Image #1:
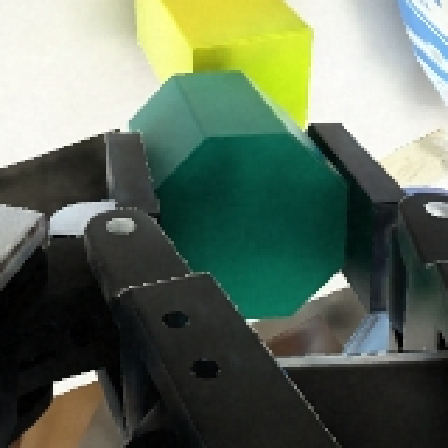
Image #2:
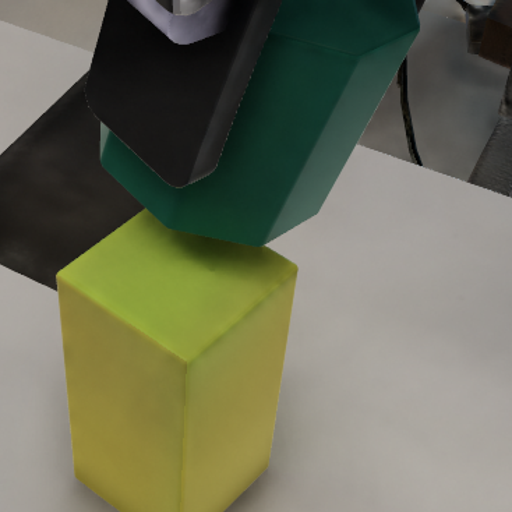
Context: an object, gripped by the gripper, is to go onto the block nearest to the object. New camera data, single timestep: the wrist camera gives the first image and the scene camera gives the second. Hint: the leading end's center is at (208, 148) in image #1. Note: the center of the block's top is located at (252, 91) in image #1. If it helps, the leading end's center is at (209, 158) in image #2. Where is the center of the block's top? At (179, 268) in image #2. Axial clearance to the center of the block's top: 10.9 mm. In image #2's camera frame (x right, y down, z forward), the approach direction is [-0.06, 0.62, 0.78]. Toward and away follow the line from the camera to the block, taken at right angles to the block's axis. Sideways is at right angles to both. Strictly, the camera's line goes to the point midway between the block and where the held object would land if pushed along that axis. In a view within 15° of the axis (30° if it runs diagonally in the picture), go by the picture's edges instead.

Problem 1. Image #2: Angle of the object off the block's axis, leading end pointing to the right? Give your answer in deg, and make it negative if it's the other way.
-15
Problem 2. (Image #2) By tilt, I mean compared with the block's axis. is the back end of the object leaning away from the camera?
no
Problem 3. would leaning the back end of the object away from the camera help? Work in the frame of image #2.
yes
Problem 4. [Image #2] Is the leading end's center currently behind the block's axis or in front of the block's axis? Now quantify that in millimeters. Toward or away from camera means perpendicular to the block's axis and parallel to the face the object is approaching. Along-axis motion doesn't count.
15.4 mm behind
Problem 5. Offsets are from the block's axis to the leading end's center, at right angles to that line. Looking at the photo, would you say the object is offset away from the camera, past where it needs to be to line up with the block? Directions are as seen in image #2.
Yes
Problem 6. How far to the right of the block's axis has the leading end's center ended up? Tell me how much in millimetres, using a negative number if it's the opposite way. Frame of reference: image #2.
4.3
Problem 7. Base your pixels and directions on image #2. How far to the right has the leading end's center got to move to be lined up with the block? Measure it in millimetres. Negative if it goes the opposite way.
-4.3
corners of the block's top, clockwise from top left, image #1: (191, 48), (315, 28), (308, 130), (193, 150)
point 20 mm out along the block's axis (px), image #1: (286, 138)
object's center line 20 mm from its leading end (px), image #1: (227, 185)
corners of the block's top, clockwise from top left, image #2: (51, 272), (172, 185), (302, 264), (187, 364)
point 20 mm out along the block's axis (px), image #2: (181, 174)
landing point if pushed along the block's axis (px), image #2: (206, 207)
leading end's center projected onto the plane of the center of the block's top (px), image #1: (194, 122)
